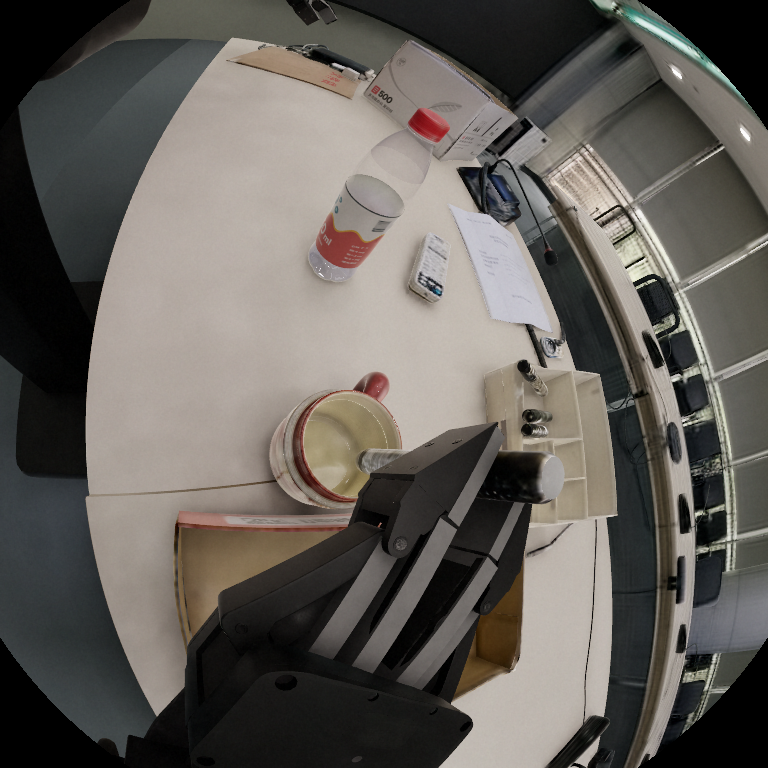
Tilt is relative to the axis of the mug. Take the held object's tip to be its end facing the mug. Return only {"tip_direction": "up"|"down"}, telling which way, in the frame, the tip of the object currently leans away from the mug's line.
{"tip_direction": "up"}

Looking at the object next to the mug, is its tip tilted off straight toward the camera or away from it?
Its tip is tilted off away from the camera.

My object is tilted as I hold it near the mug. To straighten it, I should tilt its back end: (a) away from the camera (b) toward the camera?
a

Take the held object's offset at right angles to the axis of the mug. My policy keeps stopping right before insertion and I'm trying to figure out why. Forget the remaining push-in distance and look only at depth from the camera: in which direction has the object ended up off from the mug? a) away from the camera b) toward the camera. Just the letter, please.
a

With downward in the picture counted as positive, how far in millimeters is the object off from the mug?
+13.1 mm
